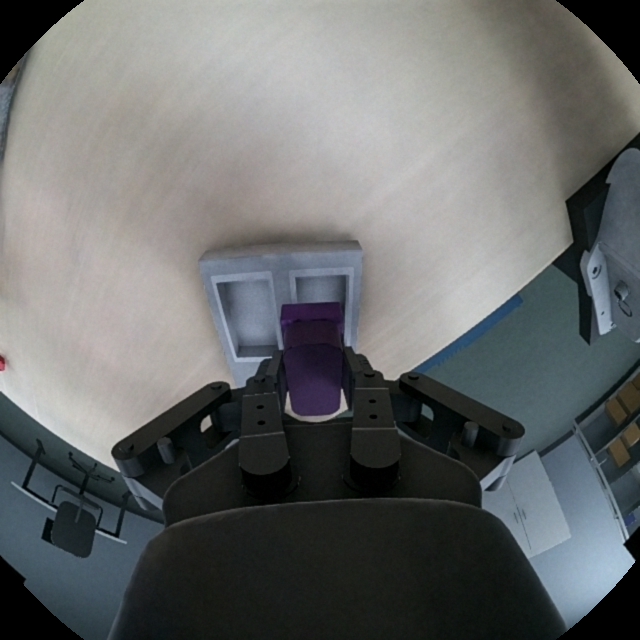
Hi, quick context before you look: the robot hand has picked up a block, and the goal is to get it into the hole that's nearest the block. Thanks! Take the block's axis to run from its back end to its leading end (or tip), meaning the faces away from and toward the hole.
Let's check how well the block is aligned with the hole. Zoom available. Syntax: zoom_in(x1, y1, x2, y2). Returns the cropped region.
zoom_in(240, 250, 400, 410)
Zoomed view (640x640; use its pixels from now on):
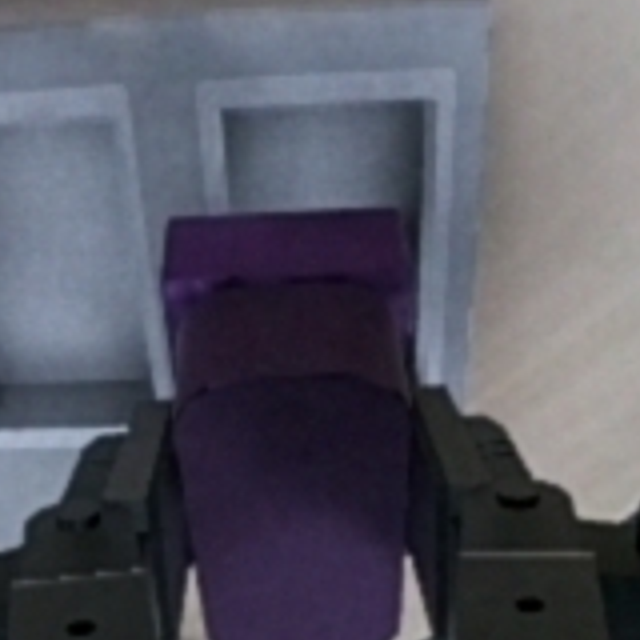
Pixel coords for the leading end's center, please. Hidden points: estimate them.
[290, 380]
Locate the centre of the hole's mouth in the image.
[330, 276]
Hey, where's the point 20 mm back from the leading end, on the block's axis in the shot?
[295, 477]
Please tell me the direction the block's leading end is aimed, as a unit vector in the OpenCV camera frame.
[-0.06, -0.61, 0.79]
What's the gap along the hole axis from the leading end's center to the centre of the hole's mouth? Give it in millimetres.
22.5 mm
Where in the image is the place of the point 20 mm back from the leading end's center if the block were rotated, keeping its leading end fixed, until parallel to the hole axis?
[294, 475]
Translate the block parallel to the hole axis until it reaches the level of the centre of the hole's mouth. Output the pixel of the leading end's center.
[286, 291]
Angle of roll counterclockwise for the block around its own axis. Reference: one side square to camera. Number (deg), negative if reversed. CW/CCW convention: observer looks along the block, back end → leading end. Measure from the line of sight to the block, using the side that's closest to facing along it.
-0.4
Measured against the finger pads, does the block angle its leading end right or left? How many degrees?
0.0 degrees
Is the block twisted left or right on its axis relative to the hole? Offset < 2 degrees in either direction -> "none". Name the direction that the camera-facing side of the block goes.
none
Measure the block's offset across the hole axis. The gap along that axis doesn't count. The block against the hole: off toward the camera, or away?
away
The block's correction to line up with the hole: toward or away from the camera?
Toward
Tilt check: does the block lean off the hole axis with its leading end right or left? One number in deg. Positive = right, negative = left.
-0.2
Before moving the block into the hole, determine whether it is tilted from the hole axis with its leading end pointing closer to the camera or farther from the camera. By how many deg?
1.2 degrees closer
